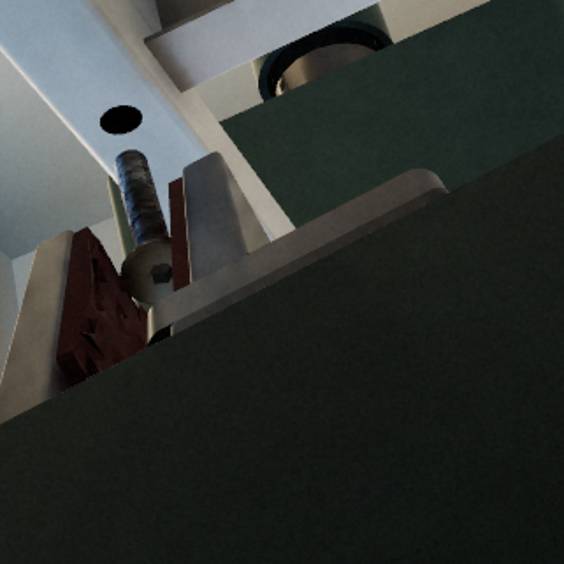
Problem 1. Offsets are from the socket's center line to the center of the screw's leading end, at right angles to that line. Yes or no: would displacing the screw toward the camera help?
No

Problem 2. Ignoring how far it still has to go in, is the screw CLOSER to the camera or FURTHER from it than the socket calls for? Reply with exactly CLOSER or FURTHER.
CLOSER

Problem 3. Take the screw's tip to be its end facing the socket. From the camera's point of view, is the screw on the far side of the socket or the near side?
The near side

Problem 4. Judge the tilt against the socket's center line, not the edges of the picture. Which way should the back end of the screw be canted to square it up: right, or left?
It should be canted left.

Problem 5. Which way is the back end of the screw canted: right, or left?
It's canted right.

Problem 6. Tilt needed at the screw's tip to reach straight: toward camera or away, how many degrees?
Toward, 15°
